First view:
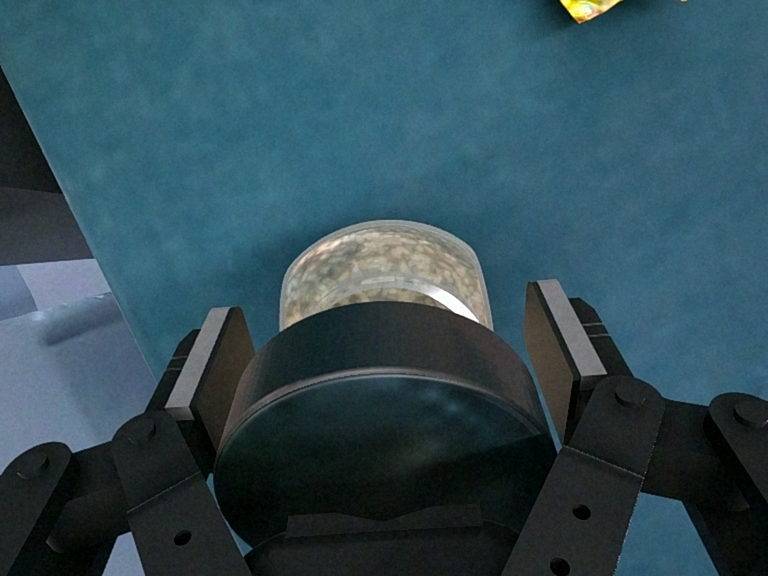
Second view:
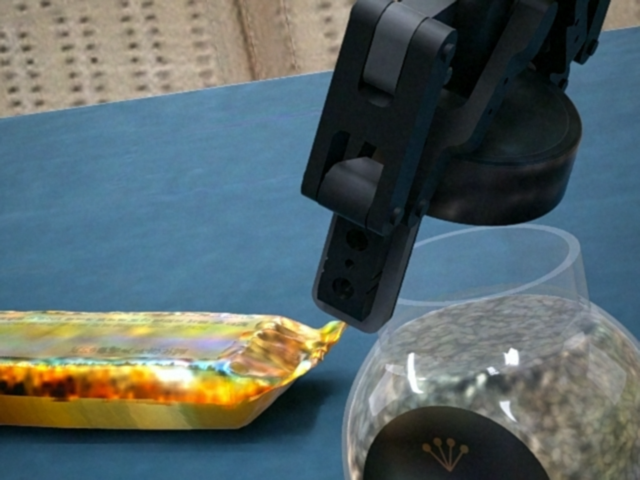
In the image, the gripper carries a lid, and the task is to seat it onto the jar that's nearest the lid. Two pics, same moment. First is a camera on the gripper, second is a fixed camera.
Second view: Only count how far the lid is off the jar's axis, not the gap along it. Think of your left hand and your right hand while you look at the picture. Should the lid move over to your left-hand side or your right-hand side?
It should move over to the right-hand side.
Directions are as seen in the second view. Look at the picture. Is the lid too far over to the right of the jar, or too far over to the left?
left
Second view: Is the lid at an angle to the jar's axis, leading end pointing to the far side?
yes
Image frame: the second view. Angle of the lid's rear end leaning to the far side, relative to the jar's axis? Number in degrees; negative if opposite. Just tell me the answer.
-16
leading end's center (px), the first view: x=386, y=422
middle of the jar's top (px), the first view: x=389, y=384
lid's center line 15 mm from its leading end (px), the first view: x=386, y=480
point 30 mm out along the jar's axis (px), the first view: x=388, y=422
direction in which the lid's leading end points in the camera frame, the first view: [0.00, -0.55, 0.84]
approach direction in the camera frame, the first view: [0.01, -0.10, 0.99]
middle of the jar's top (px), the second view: x=473, y=263
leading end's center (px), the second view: x=451, y=159
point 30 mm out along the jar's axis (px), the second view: x=454, y=163
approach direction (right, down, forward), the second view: [0.19, 0.93, 0.32]
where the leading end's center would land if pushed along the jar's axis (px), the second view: x=470, y=264
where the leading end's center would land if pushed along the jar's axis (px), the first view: x=387, y=381
